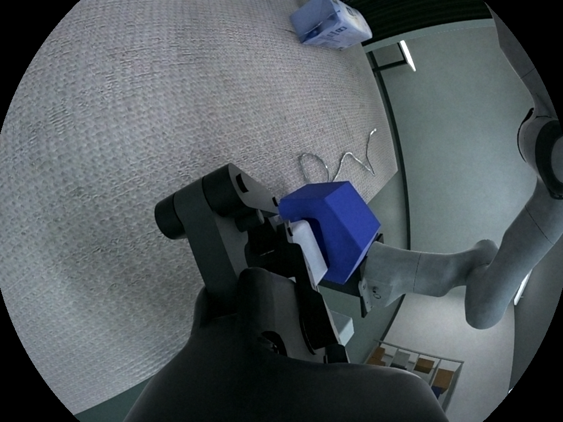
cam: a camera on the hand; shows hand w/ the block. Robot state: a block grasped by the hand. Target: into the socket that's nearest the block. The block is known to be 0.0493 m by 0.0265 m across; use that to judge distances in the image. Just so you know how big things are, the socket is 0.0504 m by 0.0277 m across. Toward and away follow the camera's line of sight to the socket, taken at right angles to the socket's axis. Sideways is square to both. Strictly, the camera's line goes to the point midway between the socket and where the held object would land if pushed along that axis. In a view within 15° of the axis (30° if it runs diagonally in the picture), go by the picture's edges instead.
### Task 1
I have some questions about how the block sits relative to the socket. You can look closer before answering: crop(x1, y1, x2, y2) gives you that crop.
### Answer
crop(260, 200, 370, 310)
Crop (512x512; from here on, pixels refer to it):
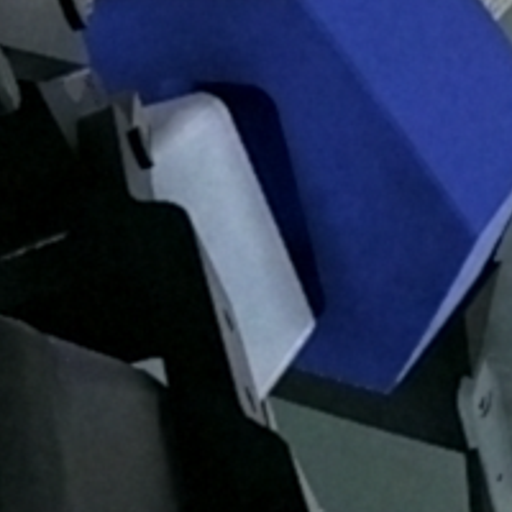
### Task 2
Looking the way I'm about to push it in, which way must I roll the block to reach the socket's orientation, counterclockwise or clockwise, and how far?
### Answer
Clockwise, 11.5°.
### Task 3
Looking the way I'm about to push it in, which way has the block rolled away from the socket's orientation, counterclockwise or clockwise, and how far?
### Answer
Counterclockwise, 11.5°.
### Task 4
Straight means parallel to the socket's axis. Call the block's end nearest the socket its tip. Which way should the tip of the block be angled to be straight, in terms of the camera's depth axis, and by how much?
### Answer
Toward the camera, 10.5°
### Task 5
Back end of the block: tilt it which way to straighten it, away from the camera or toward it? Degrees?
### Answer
Away from the camera, 10.5°
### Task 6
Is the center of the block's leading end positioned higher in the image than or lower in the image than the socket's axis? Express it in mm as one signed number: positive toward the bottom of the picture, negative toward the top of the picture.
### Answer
-0.4
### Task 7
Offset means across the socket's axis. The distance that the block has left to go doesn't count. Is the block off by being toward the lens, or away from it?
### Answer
Toward the lens, 2.6 mm.
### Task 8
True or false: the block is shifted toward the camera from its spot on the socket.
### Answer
True
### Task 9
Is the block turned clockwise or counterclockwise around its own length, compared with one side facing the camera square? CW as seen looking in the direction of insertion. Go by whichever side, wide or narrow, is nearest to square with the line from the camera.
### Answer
clockwise
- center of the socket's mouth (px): [243, 202]
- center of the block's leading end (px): [211, 227]
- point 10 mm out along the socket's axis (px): [211, 230]
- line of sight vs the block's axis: 43.9°
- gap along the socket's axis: 11.4 mm
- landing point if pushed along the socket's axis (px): [248, 194]
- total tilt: 10.9°
